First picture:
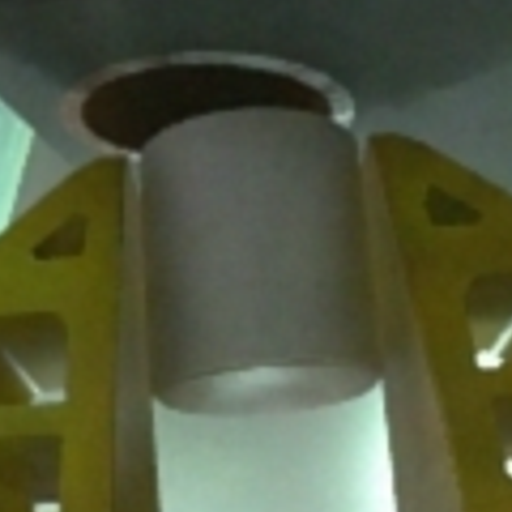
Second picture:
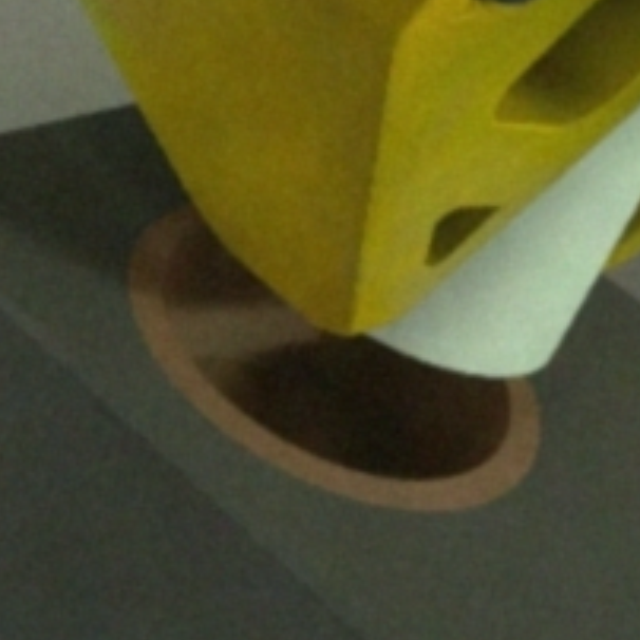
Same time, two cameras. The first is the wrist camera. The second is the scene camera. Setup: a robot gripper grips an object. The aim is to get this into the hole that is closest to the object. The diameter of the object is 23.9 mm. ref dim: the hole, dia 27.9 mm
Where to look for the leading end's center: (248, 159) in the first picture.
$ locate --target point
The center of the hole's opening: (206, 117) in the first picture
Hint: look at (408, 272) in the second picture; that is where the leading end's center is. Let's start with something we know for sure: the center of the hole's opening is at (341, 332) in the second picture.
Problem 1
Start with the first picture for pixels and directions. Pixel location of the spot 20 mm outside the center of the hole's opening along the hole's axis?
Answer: (207, 294)

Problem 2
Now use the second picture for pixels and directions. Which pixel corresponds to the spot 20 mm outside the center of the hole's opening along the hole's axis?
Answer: (462, 107)

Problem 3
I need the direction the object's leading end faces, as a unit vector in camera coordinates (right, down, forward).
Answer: [-0.40, 0.86, 0.31]

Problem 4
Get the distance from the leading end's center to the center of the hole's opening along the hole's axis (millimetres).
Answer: 5

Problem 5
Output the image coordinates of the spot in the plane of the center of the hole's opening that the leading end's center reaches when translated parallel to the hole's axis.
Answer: (381, 321)

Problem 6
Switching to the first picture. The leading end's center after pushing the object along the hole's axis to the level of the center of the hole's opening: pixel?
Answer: (248, 117)

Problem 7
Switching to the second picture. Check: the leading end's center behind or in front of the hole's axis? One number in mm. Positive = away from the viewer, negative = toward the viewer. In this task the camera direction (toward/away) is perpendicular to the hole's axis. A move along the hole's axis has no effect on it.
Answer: +4

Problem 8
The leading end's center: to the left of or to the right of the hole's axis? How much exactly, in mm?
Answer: 2 mm right

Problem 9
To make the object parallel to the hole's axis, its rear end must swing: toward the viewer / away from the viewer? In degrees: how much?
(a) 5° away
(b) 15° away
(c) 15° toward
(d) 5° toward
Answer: d

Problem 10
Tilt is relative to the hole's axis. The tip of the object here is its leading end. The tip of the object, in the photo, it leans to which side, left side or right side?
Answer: right

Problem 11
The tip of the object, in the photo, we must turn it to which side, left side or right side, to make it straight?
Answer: left
